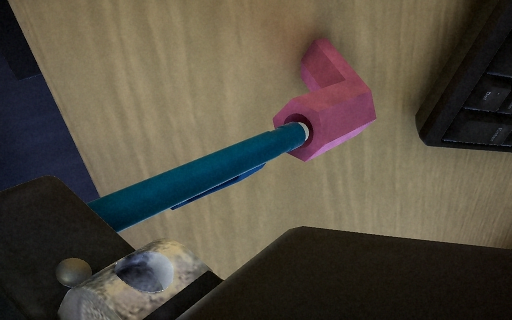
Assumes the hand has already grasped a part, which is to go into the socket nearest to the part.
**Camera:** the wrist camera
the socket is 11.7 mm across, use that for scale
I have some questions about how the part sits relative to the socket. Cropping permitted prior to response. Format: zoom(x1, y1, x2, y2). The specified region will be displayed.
zoom(240, 80, 340, 180)
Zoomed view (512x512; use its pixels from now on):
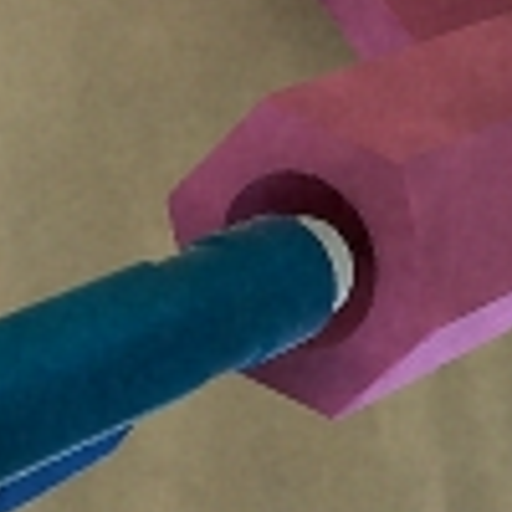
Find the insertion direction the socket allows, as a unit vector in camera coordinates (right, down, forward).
[0.59, -0.27, 0.76]
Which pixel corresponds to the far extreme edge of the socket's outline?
(228, 291)
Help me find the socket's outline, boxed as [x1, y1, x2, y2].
[219, 171, 376, 350]
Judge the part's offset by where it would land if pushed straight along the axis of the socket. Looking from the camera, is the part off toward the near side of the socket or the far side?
Near side
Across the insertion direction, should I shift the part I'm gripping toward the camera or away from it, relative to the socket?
I should shift it away from the camera.
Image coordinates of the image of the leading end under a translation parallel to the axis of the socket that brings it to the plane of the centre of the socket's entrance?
(332, 256)
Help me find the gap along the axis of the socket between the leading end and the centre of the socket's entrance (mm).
2.1 mm
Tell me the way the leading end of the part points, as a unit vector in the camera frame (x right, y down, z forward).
[0.59, -0.27, 0.76]
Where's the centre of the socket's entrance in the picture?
(296, 261)
